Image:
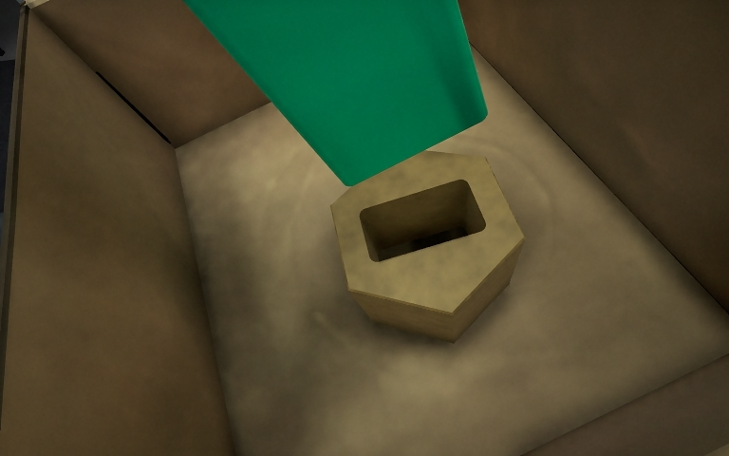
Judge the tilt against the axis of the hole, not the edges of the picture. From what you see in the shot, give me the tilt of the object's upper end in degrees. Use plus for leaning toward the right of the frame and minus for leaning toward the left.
-14°
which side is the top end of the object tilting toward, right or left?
left
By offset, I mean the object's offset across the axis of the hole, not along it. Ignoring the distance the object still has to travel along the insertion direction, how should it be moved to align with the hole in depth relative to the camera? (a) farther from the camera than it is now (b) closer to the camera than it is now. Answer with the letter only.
b
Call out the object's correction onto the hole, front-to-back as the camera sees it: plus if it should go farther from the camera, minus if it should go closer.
-4 mm
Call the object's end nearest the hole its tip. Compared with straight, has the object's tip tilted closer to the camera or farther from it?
Closer to the camera.
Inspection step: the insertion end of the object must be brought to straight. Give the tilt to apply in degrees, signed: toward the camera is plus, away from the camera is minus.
-4°
